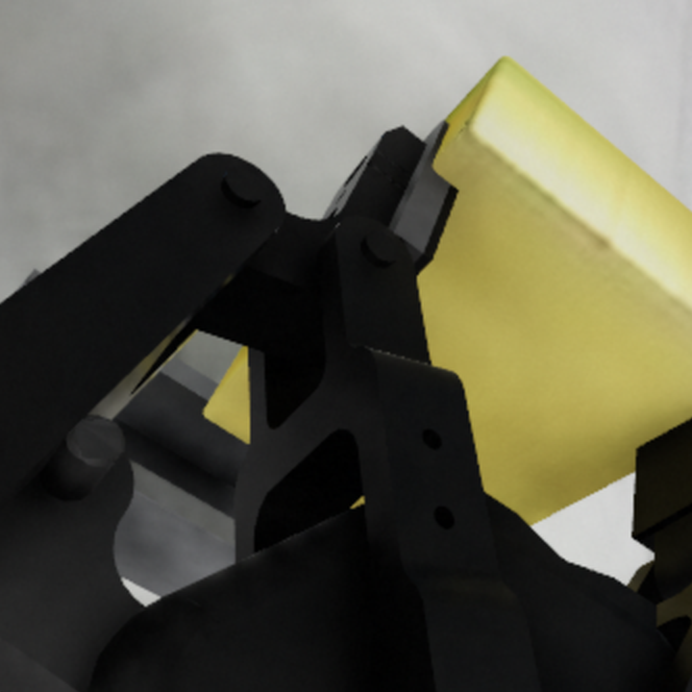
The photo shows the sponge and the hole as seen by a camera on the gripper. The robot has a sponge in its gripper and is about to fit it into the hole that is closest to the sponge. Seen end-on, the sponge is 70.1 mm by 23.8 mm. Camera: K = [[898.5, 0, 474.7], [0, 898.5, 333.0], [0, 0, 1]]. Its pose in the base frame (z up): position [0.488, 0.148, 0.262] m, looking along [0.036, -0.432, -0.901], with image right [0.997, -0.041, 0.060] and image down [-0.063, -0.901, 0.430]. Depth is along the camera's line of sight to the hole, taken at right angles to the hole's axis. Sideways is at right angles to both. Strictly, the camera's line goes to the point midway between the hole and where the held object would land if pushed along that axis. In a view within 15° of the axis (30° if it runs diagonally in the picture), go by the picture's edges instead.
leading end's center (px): (347, 457)
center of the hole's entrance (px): (210, 452)
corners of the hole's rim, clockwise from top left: (111, 340), (340, 482), (307, 561), (56, 417)
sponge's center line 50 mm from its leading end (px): (466, 365)
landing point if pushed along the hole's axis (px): (284, 501)
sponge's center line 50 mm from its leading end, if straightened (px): (468, 372)
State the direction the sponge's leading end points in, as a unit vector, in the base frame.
[-0.59, -0.68, -0.43]
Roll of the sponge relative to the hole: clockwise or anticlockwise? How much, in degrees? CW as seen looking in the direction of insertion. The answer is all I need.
clockwise, 1°
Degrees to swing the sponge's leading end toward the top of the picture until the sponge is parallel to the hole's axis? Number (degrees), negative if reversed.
2
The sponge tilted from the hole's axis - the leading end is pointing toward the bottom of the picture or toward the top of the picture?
down
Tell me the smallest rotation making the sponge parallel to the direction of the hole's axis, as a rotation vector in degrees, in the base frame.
[1, -1, -1]
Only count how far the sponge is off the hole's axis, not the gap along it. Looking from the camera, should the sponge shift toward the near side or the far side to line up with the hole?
Near side
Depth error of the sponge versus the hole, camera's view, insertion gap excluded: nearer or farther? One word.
farther
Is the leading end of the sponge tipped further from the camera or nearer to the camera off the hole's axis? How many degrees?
nearer, 1°
